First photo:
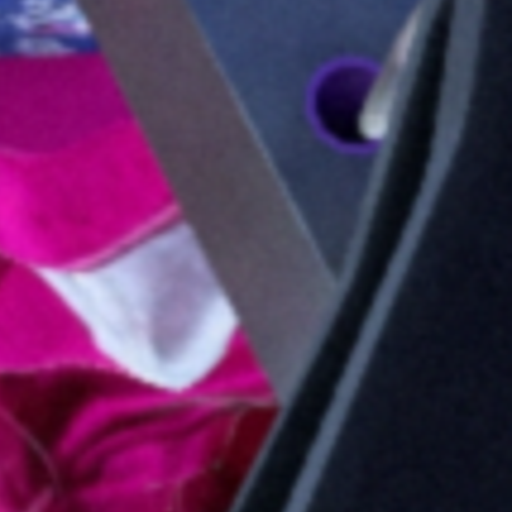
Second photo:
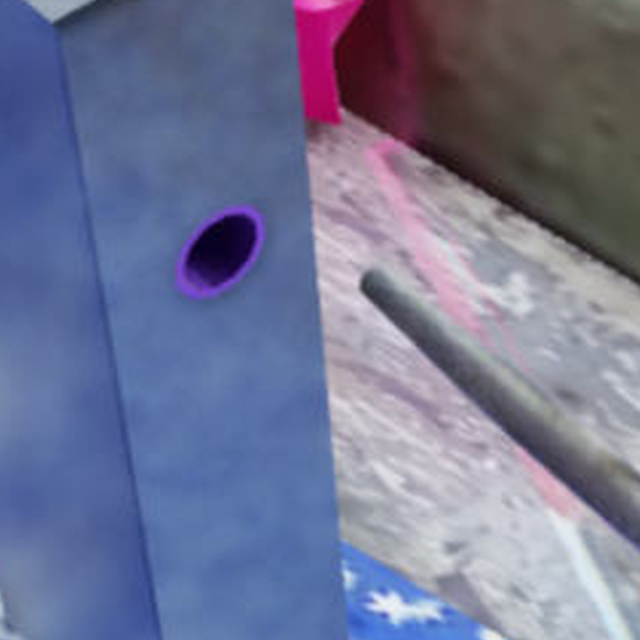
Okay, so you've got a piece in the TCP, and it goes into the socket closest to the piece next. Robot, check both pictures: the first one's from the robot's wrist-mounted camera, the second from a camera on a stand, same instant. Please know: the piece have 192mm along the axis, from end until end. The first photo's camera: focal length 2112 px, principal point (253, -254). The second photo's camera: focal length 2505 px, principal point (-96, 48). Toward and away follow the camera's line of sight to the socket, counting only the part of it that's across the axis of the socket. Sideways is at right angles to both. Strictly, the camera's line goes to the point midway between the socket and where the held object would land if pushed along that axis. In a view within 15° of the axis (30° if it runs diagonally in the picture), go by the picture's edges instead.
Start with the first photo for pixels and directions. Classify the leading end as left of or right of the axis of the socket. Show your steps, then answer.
Leading end at (371, 126), socket at (355, 104)
Gap along the axis ≈ 14.4 mm
Pushed straight in, it lands at (339, 175)
Its miss has a component of 17.5 px left
Scale that way ≈ 10.25 px/mm
Offset = 17.5 / 10.25 = 1.7 mm
Final answer: left

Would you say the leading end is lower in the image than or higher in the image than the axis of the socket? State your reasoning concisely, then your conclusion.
Leading end at (371, 126), socket at (355, 104)
Gap along the axis ≈ 14.4 mm
Pushed straight in, it lands at (339, 175)
Its miss has a component of 71.6 px down in the image
Scale that way ≈ 10.09 px/mm
Offset = 71.6 / 10.09 = 7.1 mm
Final answer: lower

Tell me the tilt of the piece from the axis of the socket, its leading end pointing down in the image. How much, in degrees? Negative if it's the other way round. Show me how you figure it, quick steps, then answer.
Leading end at (371, 126)
10 mm back along its center line: (396, 88)
If it were straight, that would be at (396, 89)
The difference has a component of 0.3 px up in the image
At about 11.25 px/mm, that's 0.3 / 11.25 = 0.0 mm
Its back end leans asin(0.0 / 10) = 0° that way
Final answer: 0
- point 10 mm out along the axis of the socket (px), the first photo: (377, 69)
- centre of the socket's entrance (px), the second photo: (220, 252)
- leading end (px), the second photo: (366, 275)
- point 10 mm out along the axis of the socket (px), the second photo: (291, 317)
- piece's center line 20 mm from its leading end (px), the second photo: (532, 419)
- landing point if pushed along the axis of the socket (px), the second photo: (259, 182)
